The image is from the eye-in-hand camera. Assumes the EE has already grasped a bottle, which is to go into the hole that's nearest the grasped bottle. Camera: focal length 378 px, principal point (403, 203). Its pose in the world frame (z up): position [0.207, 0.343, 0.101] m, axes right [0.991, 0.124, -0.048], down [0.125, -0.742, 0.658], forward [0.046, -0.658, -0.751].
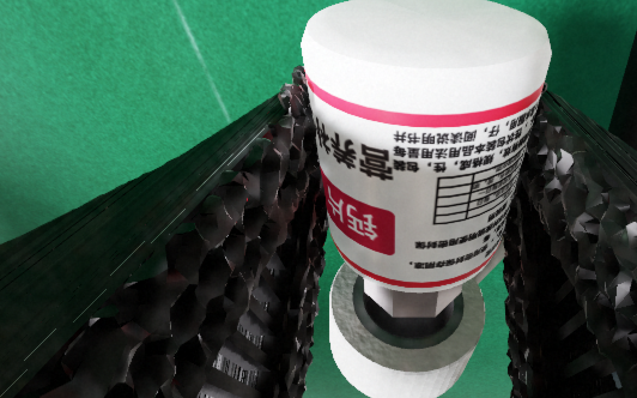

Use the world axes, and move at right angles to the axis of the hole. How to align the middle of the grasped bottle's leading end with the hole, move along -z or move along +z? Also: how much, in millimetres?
4.5 mm -z
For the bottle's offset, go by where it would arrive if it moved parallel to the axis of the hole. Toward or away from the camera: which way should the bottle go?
Away from the camera
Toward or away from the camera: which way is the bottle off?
Toward the camera
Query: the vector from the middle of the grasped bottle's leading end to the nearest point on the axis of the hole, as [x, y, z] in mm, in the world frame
[0.9, 0.0, -4.5]
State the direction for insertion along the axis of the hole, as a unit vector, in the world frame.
[0.00, -1.00, 0.00]
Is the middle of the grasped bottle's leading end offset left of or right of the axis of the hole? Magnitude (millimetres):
0.2 mm left
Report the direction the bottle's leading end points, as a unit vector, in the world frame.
[0.11, -0.99, 0.00]
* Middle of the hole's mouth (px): (408, 295)
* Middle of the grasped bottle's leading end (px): (412, 276)
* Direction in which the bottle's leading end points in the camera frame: [-0.02, 0.75, 0.66]
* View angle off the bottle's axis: 38°
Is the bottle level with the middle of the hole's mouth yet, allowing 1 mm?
No
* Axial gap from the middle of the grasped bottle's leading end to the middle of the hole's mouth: 14.6 mm
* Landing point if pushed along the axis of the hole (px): (404, 309)
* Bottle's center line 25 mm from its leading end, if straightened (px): (429, 199)
